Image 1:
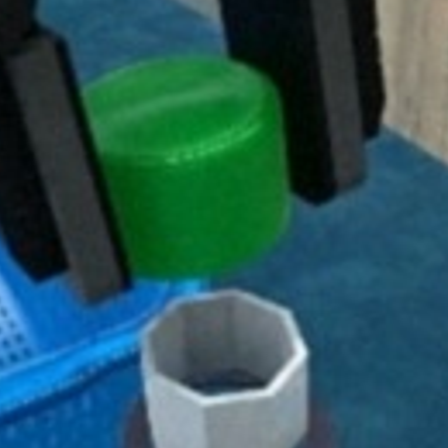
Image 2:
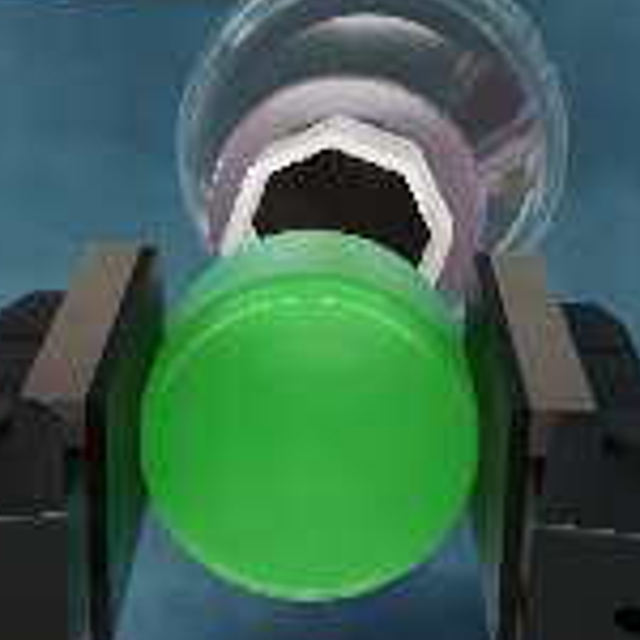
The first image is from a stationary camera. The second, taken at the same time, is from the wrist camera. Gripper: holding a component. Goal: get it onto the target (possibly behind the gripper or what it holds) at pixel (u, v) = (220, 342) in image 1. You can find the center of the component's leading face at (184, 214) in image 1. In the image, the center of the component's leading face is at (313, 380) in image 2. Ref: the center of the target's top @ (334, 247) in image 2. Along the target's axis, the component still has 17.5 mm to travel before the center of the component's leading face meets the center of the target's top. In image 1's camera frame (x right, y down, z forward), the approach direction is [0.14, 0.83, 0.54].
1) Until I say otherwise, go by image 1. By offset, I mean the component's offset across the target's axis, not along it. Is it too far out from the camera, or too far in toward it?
Too far out from the camera, 9.1 mm.
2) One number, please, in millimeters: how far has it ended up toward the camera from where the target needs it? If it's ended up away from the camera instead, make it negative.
-9.1 mm
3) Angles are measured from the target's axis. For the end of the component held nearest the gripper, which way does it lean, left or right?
left
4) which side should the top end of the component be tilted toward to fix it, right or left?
right
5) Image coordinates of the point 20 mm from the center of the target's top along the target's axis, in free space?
(214, 235)
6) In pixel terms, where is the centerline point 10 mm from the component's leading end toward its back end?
(175, 158)
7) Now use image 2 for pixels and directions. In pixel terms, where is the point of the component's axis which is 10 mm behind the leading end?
(311, 412)
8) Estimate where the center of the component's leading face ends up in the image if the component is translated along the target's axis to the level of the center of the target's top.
(327, 335)
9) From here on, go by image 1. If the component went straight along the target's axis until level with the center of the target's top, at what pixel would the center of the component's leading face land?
(191, 303)
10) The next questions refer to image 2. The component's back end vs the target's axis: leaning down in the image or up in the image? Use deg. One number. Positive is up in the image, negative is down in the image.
-1.3
